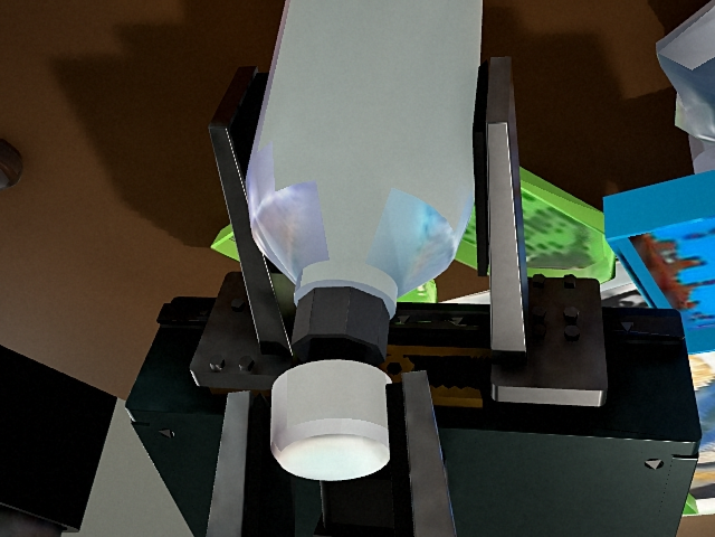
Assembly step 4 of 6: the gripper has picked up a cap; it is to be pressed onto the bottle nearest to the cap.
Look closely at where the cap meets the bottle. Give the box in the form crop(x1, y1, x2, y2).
crop(220, 310, 400, 490)
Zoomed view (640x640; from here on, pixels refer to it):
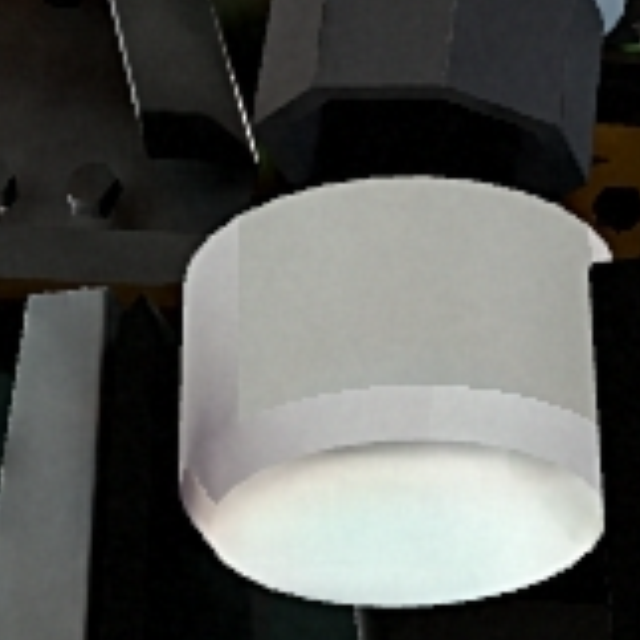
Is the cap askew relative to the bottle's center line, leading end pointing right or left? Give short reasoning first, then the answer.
Leading end at [401, 288]
10 mm back along its center line: [405, 470]
If it were straight, that would be at [374, 478]
The difference has a component of 30.1 px right
At about 20.47 px/mm, that's 30.1 / 20.47 = 1.5 mm
Its rear end leans asin(1.5 / 10) = 9° that way, so its leading end points left
So: left
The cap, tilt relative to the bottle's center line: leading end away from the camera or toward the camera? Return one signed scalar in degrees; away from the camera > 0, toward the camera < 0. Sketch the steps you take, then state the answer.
If it were straight, the cap would be seen about 69° from end-on
It's seen about 61° from end-on
Its rear end leans 69 - 61 = 8° toward the camera, so its leading end points away from the camera
So: 8
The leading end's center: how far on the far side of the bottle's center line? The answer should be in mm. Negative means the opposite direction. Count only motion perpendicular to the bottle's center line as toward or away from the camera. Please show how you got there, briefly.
Leading end at [401, 288], bottle at [419, 156]
Gap along the axis ≈ 5.2 mm
Pushed straight on, it lands at [414, 194]
Its miss has a component of 38.1 px away from the camera
Scale that way ≈ 7.92 px/mm
Offset = 38.1 / 7.92 = 4.8 mm
So: 4.8
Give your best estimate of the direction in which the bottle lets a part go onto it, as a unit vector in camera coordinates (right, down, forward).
[0.11, -0.85, 0.51]
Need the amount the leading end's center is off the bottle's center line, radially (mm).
4.8 mm
